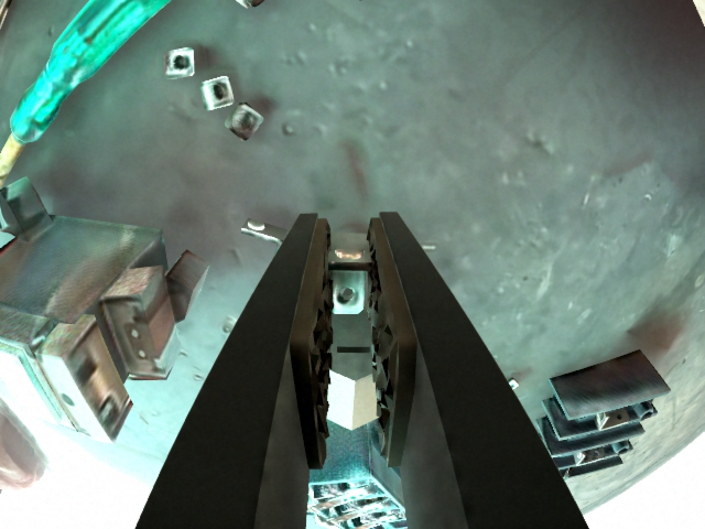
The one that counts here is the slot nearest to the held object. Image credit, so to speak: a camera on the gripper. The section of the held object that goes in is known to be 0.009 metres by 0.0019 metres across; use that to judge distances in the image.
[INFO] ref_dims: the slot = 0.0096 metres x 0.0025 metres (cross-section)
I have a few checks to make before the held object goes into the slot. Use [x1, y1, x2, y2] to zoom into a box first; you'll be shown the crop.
[250, 190, 460, 400]
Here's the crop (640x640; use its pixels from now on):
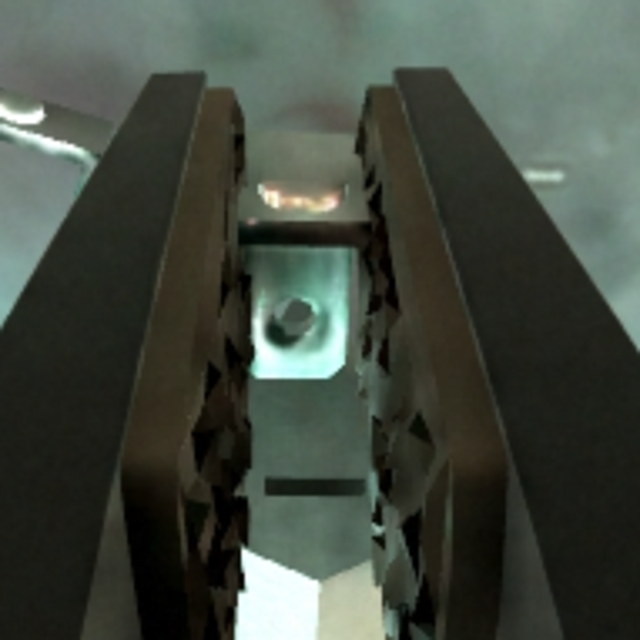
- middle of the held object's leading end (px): (291, 371)
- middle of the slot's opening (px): (315, 487)
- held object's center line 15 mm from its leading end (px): (296, 218)
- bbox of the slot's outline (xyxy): [264, 477, 366, 496]
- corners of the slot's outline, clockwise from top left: (264, 477), (365, 478), (366, 496), (264, 495)
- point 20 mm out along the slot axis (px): (325, 313)
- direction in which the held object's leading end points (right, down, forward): [-0.04, 0.88, 0.47]
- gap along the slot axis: 14.0 mm
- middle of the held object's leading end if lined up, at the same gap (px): (322, 370)
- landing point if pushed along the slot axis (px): (287, 488)
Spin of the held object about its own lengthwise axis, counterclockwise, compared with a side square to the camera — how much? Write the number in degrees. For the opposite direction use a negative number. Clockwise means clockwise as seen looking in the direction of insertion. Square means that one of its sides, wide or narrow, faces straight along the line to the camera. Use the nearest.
2
